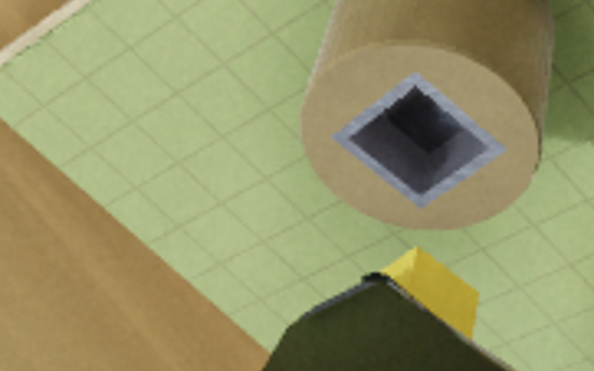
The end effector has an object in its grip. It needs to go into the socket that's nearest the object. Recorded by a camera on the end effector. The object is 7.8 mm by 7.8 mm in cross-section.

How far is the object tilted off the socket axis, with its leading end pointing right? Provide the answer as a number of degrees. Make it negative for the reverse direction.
0
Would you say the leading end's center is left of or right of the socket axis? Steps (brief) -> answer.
Leading end at (420, 288), socket at (418, 143)
Gap along the axis ≈ 17.5 mm
Pushed straight in, it lands at (444, 165)
Its miss has a component of 30.1 px right
Scale that way ≈ 9.78 px/mm
Offset = 30.1 / 9.78 = 3.1 mm
Answer: right
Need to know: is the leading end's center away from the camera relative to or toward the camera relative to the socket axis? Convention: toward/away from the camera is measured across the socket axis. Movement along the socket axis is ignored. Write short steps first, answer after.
Leading end at (420, 288), socket at (418, 143)
Gap along the axis ≈ 17.5 mm
Pushed straight in, it lands at (444, 165)
Its miss has a component of 16.4 px away from the camera
Scale that way ≈ 7.36 px/mm
Offset = 16.4 / 7.36 = 2.2 mm
Answer: away
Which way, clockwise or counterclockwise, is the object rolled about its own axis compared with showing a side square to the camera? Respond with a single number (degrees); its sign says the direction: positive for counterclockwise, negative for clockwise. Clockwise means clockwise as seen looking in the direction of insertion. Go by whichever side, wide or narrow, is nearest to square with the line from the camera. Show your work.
Across its leading end, its midline runs from (389, 265) to (450, 310)
Square to the camera, that would run from (379, 279) to (461, 296)
So it's rolled about 34° clockwise
Answer: -34
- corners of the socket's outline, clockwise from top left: (347, 138), (416, 86), (489, 148), (420, 196)
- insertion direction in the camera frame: [0.15, -0.65, 0.75]
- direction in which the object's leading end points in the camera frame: [0.16, -0.65, 0.74]
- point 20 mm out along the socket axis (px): (386, 284)
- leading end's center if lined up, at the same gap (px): (391, 265)
